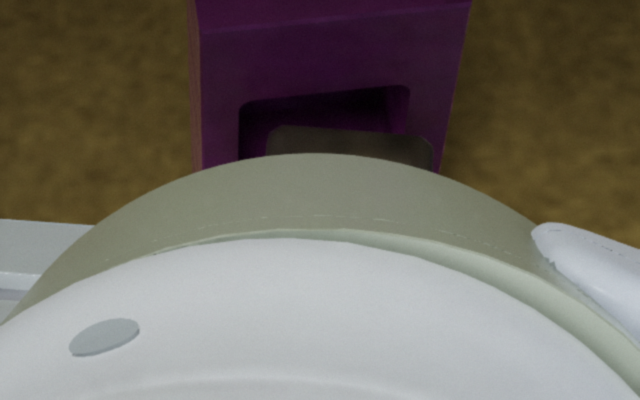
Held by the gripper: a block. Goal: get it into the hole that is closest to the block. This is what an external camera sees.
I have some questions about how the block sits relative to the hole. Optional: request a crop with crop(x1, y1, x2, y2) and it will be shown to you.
crop(140, 20, 500, 380)
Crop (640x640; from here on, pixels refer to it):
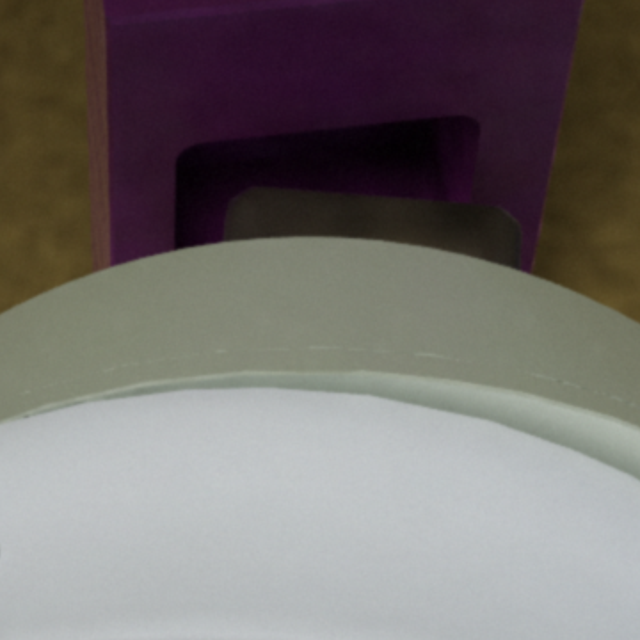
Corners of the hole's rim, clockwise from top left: (175, 145), (483, 112), (458, 274), (174, 306)
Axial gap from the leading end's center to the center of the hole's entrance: 0.91 cm
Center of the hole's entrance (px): (323, 212)
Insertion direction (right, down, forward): [-0.16, -0.85, 0.50]
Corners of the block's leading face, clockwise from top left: (233, 175), (520, 198), (492, 350), (224, 329)
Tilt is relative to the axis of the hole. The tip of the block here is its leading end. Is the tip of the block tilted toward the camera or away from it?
away
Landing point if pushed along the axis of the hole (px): (355, 203)
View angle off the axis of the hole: 58°
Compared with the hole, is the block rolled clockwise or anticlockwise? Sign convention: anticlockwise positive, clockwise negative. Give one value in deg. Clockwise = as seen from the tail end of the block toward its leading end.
-1
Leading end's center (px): (367, 266)
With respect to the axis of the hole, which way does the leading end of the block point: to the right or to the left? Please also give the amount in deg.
12° right
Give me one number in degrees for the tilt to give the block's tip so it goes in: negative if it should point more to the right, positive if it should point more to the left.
+12°
